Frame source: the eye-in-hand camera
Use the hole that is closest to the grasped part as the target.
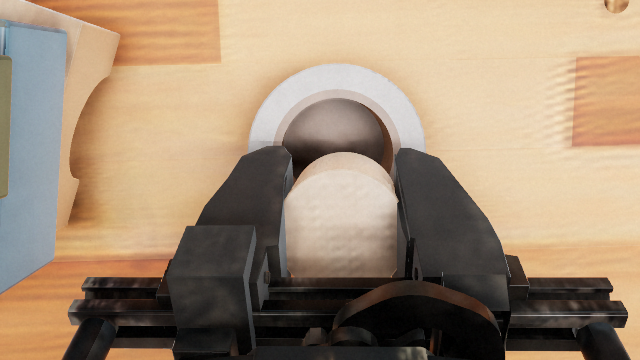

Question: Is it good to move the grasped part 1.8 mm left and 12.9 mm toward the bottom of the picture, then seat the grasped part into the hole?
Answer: No. That move goes the wrong way. Tilt the grasped part's tail end 5 deg right, pivoting on its leading end. Shift the grasped part 1.8 mm left and 12.9 mm toward the top of the picture. Then guide it straight in.
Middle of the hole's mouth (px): (337, 154)
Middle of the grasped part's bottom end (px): (344, 204)
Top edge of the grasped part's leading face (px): (344, 151)
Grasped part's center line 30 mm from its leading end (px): (340, 232)
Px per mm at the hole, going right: 3.7
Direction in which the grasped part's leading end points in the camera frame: [0.07, -0.16, 0.99]
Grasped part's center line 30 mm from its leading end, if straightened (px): (353, 234)
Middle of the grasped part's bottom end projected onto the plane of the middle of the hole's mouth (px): (343, 202)
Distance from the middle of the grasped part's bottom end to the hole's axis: 13.0 mm
